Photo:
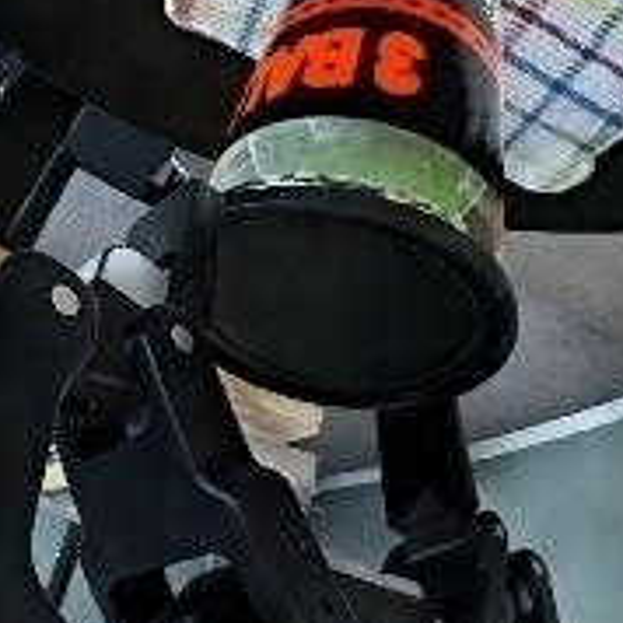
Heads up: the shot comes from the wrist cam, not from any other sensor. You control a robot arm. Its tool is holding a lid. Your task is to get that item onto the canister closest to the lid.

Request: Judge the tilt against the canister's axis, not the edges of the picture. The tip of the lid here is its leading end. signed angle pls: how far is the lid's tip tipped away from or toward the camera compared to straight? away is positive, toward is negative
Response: +4°
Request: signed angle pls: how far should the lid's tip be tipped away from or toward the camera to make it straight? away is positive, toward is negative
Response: -4°
